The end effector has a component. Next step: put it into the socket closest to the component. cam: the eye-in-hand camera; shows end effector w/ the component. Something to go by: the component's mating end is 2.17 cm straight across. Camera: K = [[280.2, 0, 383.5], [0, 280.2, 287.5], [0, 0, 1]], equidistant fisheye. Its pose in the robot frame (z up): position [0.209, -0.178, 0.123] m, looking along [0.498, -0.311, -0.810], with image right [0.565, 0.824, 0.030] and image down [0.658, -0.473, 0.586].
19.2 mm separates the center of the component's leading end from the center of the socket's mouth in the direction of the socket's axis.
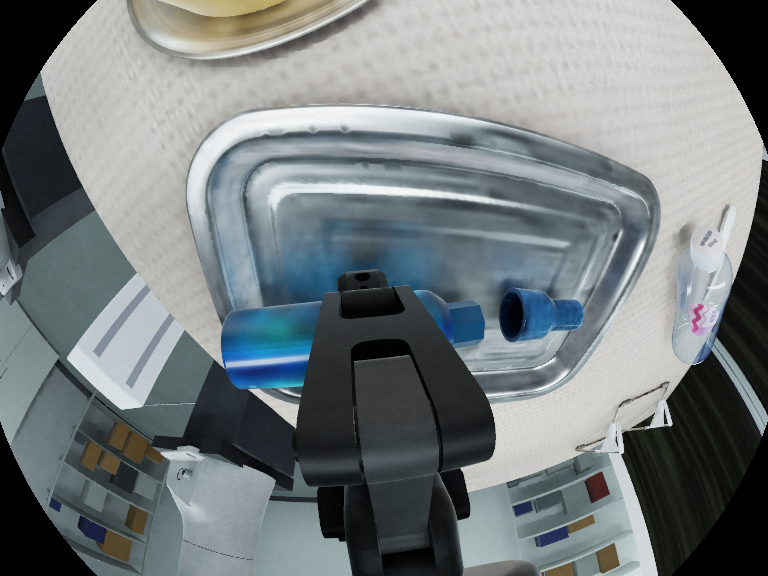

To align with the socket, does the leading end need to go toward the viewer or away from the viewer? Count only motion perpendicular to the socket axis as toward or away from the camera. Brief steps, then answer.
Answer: Leading end at [475, 322], socket at [510, 315]
Gap along the axis ≈ 19.2 mm
Pushed straight in, it lands at [507, 322]
Its miss has a component of 3.9 px away from the viewer
Scale that way ≈ 0.89 px/mm
Offset = 3.9 / 0.89 = 4.4 mm
Final answer: Toward

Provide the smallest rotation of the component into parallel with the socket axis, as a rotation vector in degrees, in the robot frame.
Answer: [6, -5, -5]

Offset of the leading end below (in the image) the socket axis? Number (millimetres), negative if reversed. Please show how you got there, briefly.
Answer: Leading end at [475, 322], socket at [510, 315]
Gap along the axis ≈ 19.2 mm
Pushed straight in, it lands at [507, 322]
Its miss has a component of 6.9 px toward the bottom of the picture
Scale that way ≈ 1.87 px/mm
Offset = 6.9 / 1.87 = 3.7 mm
Final answer: 3.7

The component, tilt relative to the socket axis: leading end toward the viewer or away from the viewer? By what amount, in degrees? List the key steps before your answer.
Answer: If it were straight, the component would be seen about 68° from end-on
It's seen about 65° from end-on
Its tail end leans 68 - 65 = 3° toward the viewer, so its leading end points away from the viewer
Final answer: 3 degrees away

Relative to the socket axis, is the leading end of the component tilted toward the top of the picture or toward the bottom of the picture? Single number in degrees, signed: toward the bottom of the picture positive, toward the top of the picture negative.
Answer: -9

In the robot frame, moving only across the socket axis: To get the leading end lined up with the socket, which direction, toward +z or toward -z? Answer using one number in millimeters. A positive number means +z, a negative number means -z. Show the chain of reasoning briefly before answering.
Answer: Move toward the bottom of the picture ≈ -3.7 mm, along [0.59, -0.46, 0.67]
Move away from the viewer ≈ -4.3 mm, along [0.52, -0.41, -0.75]
z: -3.7 × 0.67 + -4.3 × -0.75 = 0.7 mm
Final answer: 0.7

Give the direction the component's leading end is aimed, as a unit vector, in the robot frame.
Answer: [0.55, 0.83, -0.14]
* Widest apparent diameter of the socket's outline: 47 px
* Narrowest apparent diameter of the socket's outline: 22 px
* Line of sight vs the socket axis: 60 degrees
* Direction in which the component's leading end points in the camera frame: [0.99, -0.11, 0.13]
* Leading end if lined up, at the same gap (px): [478, 315]
